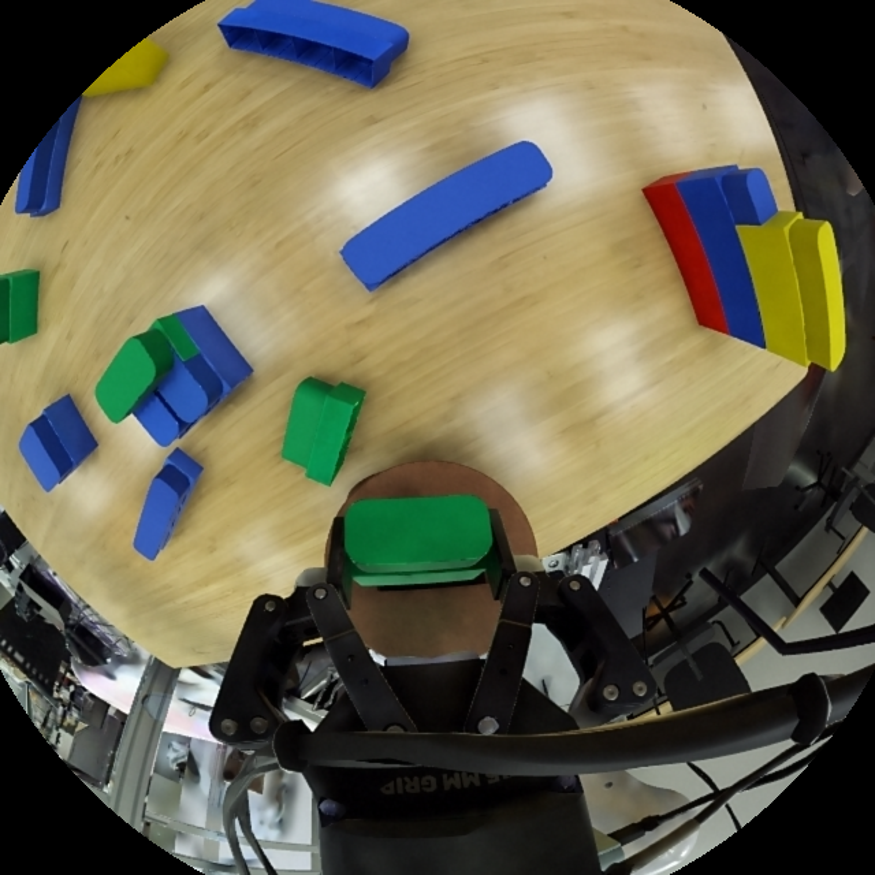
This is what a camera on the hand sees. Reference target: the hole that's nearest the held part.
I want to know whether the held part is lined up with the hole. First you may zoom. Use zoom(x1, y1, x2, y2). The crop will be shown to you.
zoom(280, 370, 530, 620)
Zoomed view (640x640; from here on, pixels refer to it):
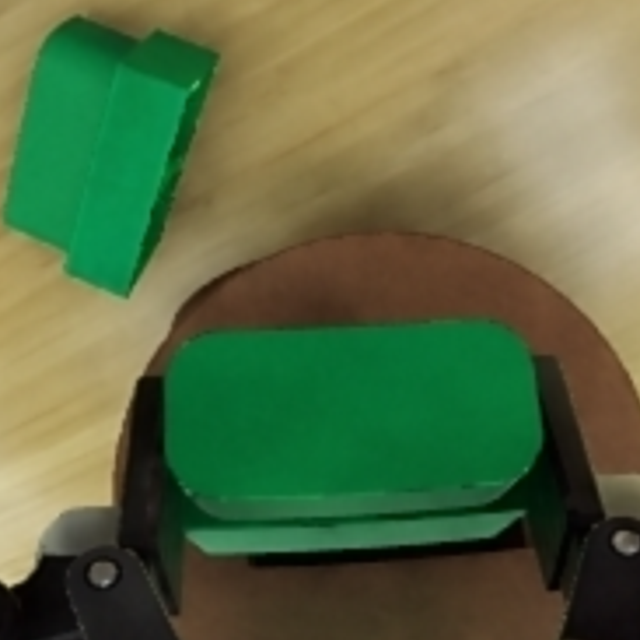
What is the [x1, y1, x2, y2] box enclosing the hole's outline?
[241, 403, 541, 568]
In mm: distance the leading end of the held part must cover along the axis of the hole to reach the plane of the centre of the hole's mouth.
Can't tell exactly from nearly end-on: about 0 to 11 mm. A side view would settle it.
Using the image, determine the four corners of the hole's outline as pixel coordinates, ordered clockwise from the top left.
[241, 421], [523, 403], [541, 546], [247, 568]
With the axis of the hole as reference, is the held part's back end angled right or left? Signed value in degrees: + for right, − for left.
1
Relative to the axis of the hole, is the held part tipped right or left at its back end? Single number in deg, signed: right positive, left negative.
1
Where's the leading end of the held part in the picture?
[346, 479]
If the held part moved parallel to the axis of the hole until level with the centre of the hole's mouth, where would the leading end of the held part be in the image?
[346, 482]
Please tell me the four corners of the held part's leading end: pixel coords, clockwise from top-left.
[202, 416], [479, 402], [495, 536], [204, 553]
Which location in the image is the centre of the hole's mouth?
[389, 486]
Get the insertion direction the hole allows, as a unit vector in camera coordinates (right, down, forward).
[-0.05, 0.47, 0.88]
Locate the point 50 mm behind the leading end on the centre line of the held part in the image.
[352, 421]
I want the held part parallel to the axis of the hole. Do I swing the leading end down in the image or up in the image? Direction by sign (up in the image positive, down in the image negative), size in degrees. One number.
3
